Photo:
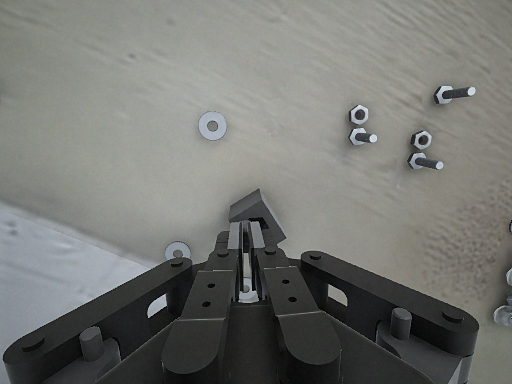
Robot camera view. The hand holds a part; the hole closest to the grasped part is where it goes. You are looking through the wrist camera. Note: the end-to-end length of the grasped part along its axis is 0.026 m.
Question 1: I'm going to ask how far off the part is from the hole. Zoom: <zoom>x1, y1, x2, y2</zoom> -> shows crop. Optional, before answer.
<zoom>200, 160, 300, 260</zoom>
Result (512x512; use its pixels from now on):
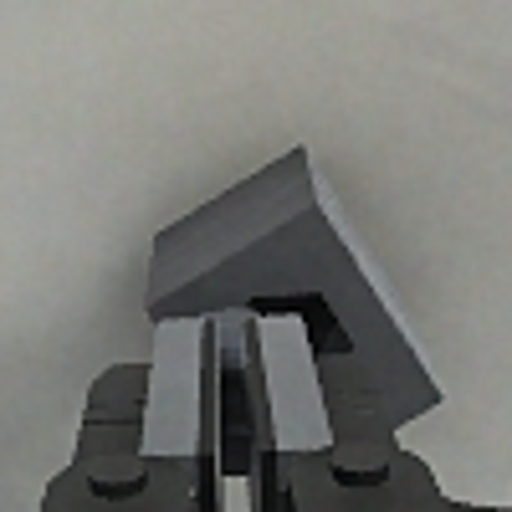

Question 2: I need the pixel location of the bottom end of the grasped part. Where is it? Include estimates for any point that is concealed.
(230, 354)

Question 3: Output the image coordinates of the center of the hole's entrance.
(287, 350)

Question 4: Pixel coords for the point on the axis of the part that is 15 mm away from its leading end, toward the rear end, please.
(233, 407)

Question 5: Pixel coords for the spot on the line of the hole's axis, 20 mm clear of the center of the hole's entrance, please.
(295, 415)

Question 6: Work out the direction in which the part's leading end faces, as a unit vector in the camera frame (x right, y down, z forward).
[-0.06, -0.26, 0.96]

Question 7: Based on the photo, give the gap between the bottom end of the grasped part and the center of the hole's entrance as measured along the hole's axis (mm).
7.5

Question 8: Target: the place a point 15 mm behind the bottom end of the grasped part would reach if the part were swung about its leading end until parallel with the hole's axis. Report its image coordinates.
(231, 404)

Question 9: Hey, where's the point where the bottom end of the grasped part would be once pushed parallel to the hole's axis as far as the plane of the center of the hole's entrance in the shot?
(229, 332)

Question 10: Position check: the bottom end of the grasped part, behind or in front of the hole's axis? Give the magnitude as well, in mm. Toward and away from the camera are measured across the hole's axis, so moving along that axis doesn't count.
3.1 mm in front

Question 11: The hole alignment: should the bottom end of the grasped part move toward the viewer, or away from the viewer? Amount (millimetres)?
3.1 mm away

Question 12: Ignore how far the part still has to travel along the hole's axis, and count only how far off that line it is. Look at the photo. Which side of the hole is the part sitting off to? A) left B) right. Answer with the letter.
A

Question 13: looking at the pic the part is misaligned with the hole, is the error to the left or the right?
to the left
